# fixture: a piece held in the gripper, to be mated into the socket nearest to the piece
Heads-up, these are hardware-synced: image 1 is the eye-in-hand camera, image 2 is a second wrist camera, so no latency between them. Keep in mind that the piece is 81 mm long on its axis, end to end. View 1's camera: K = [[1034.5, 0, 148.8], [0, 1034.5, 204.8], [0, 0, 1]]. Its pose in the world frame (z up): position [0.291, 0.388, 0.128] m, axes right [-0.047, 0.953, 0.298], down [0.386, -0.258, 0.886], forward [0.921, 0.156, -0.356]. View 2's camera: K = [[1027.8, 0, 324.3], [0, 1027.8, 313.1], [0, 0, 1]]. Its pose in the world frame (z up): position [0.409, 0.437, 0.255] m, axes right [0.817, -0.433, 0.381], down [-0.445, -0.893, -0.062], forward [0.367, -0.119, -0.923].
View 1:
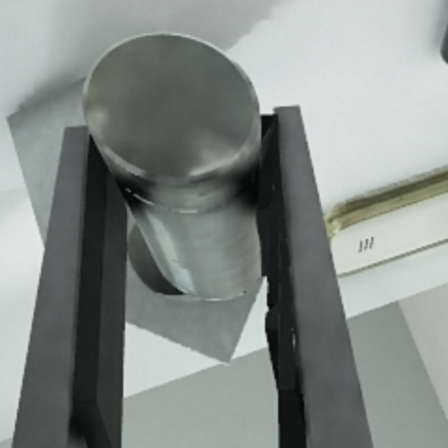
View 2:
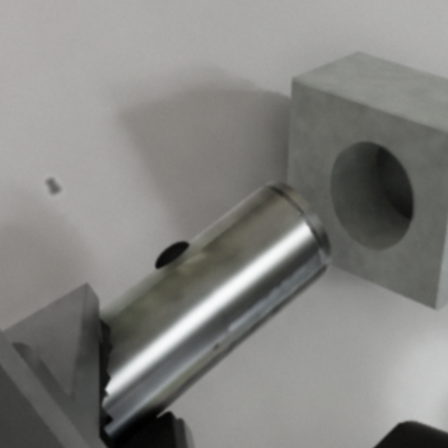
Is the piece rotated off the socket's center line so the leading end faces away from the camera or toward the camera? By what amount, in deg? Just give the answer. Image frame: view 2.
Toward, 21°

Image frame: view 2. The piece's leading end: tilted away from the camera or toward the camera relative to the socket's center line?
Toward
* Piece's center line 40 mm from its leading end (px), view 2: [140, 348]
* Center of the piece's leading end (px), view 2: [299, 228]
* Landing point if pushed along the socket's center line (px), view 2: [367, 190]
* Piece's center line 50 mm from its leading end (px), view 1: [194, 171]
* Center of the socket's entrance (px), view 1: [181, 251]
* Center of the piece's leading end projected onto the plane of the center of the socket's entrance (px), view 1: [188, 249]
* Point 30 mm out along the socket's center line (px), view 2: [283, 247]
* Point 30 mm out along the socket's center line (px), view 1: [207, 256]
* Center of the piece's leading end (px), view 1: [208, 253]
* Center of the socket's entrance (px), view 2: [370, 197]
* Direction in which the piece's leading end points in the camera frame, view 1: [0.10, 0.30, 0.95]

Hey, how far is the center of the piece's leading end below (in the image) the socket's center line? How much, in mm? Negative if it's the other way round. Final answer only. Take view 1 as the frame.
-0.5
